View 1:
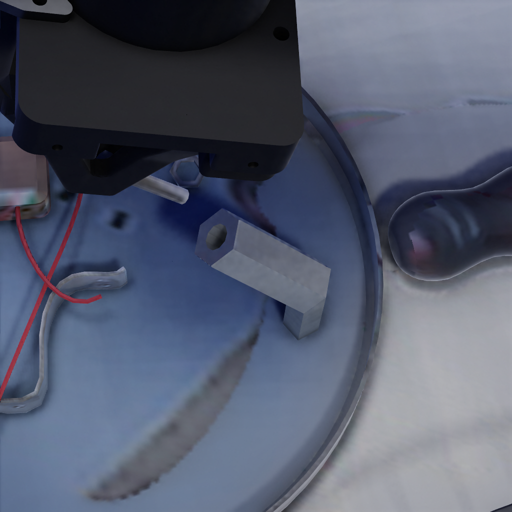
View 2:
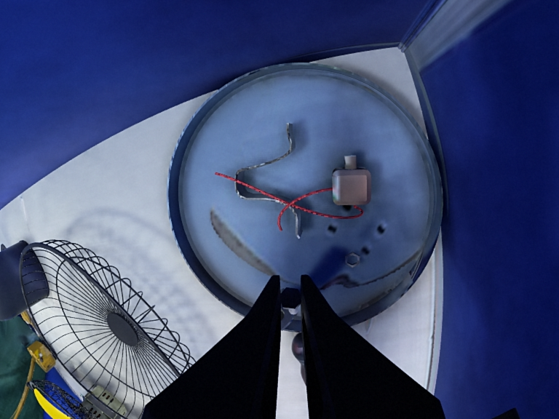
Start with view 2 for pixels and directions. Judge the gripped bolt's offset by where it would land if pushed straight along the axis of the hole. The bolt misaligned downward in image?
No
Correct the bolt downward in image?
Yes
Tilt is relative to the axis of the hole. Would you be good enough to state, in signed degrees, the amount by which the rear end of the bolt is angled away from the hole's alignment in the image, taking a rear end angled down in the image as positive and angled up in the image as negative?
-4.6°
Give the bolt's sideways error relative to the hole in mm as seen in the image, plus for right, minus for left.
+9.0 mm
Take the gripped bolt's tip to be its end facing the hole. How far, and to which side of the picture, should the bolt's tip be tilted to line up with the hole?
3.6° to the left
